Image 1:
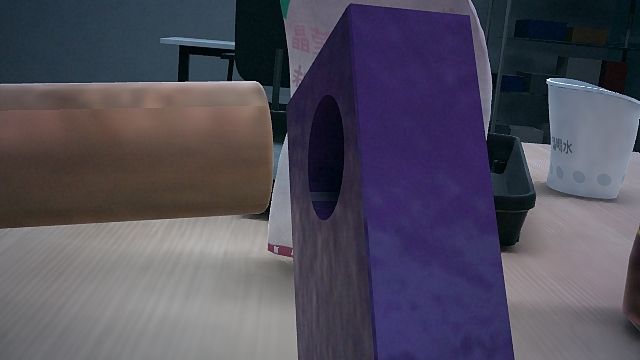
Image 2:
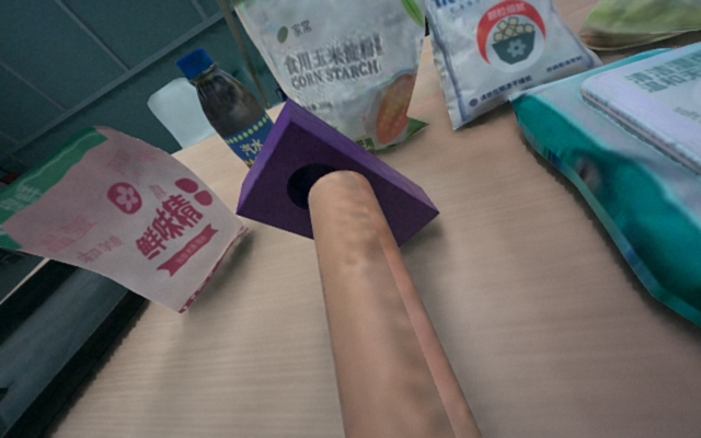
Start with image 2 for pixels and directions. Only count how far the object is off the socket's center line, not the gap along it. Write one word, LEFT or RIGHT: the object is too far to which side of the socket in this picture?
RIGHT
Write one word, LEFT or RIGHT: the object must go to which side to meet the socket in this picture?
LEFT
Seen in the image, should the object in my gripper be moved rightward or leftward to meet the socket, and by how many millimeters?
Leftward, 10.1 mm
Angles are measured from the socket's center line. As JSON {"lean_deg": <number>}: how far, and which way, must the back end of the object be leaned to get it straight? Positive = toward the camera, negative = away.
{"lean_deg": 4}
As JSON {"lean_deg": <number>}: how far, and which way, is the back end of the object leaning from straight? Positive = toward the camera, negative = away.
{"lean_deg": -4}
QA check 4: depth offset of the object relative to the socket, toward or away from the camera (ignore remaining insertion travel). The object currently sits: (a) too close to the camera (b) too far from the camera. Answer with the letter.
a
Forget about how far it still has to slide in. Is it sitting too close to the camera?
Yes
